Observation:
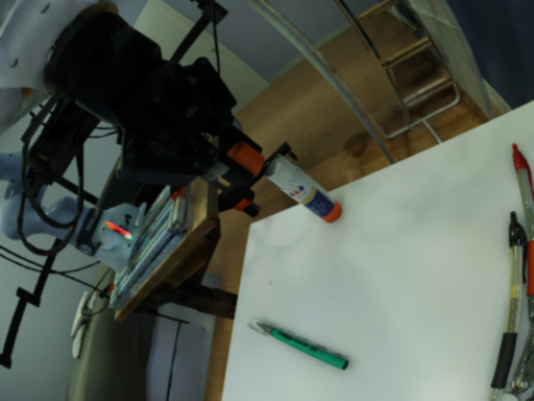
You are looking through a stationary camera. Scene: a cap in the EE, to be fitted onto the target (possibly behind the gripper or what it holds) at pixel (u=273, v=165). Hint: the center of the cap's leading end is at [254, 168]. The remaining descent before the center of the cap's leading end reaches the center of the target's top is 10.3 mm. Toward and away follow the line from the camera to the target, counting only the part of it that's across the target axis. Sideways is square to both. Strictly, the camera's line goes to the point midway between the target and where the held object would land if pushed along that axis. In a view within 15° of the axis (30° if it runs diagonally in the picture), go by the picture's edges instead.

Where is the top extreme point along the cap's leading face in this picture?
[263, 156]

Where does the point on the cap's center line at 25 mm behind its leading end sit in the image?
[232, 153]

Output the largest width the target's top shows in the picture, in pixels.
27 px

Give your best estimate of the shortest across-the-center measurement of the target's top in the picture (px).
13 px

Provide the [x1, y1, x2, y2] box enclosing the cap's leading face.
[244, 155, 264, 181]

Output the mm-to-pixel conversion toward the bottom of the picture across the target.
1.1

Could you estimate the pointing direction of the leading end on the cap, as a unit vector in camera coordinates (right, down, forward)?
[0.73, 0.47, 0.50]

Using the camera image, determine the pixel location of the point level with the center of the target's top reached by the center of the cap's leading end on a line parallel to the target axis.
[262, 174]

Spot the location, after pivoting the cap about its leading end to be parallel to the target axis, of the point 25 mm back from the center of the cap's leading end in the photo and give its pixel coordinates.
[233, 153]

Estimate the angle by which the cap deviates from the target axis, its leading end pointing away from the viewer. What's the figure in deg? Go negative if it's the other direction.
-2.0

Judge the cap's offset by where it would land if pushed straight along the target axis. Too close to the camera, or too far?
Too far.

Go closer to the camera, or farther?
Closer.
